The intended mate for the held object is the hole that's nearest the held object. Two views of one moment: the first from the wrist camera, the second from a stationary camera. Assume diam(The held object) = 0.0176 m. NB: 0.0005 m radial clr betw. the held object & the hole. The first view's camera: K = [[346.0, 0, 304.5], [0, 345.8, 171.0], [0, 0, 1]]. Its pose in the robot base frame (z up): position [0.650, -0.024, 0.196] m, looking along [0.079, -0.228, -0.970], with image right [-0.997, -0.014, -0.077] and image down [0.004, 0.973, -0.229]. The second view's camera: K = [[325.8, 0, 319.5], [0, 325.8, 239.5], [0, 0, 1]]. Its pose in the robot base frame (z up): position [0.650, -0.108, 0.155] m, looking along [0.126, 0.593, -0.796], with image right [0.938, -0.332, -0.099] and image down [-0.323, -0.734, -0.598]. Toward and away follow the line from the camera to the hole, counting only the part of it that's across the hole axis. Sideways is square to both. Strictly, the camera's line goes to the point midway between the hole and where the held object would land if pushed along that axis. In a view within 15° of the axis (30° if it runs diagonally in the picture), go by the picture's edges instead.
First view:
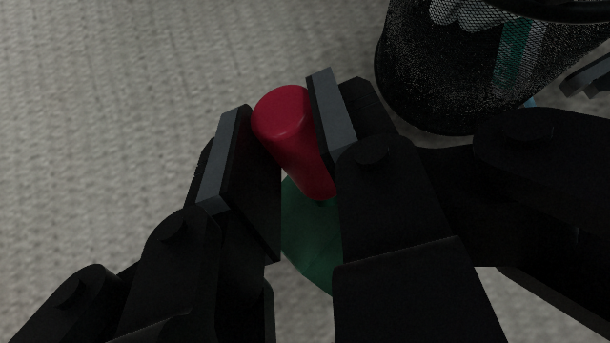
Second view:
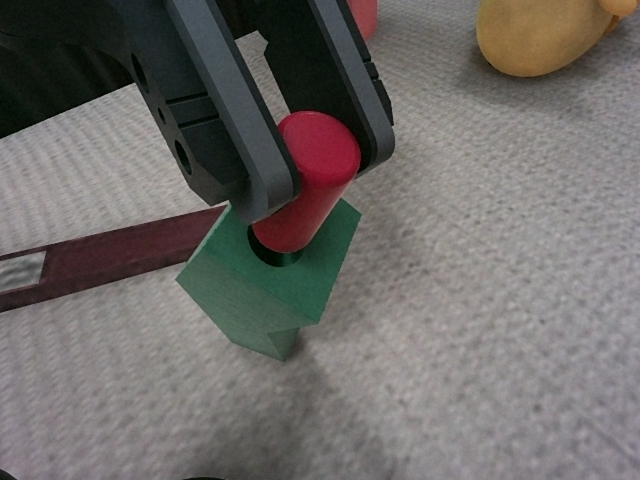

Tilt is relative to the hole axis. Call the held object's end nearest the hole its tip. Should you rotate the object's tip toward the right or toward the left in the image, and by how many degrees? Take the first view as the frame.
Toward the right, 5°

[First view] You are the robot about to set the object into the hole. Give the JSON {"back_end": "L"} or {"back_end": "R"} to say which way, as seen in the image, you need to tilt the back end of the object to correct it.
{"back_end": "L"}

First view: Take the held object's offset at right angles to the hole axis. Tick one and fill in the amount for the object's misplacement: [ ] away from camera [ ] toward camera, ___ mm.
Toward camera, 1.6 mm

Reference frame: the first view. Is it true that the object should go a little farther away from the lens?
Yes

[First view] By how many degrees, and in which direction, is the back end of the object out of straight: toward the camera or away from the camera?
14°, toward the camera

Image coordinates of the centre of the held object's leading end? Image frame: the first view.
[325, 177]

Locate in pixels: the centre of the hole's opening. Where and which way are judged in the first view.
[332, 183]

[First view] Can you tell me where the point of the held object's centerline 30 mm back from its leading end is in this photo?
[286, 120]

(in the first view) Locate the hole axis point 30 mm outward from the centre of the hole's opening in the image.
[279, 123]

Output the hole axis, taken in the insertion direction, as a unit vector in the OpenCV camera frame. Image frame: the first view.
[0.55, 0.59, 0.60]

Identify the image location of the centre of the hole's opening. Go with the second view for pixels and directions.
[277, 236]

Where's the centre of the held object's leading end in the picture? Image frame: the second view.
[282, 225]

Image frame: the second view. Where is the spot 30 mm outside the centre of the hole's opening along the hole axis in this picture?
[336, 194]

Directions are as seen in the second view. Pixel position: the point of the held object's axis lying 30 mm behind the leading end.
[313, 158]

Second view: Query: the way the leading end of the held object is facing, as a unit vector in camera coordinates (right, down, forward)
[-0.31, 0.41, 0.86]

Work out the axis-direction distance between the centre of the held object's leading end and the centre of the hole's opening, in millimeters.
5.2 mm

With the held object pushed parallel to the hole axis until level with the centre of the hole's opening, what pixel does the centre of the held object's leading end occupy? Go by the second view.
[274, 231]

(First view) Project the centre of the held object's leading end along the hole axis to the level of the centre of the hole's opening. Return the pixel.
[333, 186]

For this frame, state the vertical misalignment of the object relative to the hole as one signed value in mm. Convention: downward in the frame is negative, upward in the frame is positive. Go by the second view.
+1.7 mm

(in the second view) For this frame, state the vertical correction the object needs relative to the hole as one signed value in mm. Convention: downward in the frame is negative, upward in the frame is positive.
-1.7 mm
